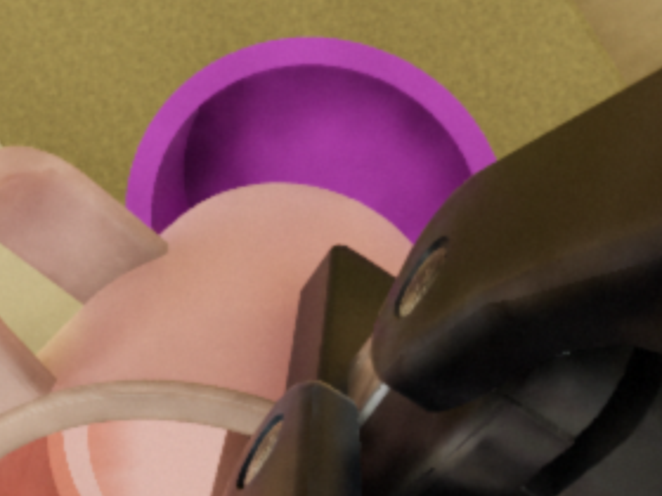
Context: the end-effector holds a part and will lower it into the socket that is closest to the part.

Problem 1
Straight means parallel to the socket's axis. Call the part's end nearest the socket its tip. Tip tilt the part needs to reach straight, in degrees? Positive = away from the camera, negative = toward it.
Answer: +6°

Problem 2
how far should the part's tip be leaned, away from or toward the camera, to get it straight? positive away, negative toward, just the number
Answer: +6°

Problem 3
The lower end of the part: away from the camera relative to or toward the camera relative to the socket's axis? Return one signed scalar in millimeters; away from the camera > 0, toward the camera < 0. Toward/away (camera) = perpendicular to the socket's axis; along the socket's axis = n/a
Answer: +5.6

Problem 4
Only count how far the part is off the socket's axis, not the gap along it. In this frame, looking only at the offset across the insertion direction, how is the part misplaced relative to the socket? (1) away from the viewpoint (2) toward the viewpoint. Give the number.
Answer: 1
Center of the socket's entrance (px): [312, 226]
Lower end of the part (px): [291, 321]
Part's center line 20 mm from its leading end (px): [268, 396]
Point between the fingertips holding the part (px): [362, 355]
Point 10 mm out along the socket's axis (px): [306, 247]
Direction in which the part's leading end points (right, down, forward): [0.18, -0.31, 0.93]
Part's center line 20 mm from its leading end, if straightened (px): [272, 384]
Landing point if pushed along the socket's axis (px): [309, 256]
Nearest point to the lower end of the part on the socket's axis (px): [294, 286]
